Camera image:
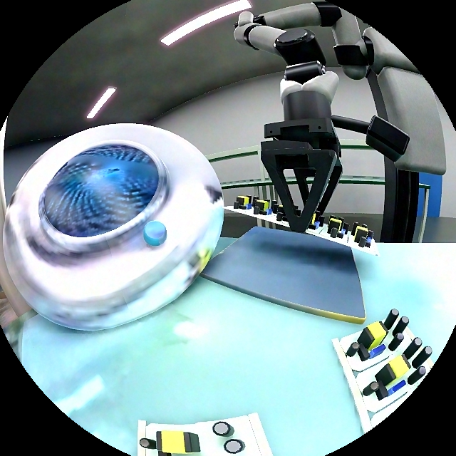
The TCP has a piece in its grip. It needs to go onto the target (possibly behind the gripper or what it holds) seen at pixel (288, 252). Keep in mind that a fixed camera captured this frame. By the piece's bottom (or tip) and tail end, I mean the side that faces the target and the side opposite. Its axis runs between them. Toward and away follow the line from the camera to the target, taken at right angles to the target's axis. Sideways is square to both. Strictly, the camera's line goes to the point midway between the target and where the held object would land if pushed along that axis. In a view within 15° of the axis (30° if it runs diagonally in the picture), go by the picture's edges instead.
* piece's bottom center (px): x=300, y=223
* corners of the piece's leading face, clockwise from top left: x=222, y=208, x=250, y=205, x=373, y=240, x=379, y=257
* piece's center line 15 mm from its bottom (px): x=302, y=210
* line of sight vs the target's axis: 63 deg
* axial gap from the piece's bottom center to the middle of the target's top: 36 mm
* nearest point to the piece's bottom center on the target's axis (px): x=288, y=224
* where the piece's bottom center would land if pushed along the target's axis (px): x=299, y=251

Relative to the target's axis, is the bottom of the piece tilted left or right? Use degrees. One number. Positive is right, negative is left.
-13

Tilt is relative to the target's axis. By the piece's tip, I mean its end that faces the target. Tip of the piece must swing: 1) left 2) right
2

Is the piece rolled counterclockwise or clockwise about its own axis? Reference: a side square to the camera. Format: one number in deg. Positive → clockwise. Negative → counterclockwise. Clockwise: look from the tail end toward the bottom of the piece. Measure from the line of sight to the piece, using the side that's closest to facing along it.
15

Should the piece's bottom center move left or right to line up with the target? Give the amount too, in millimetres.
left, 14 mm

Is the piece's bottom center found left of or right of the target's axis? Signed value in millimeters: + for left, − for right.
-14
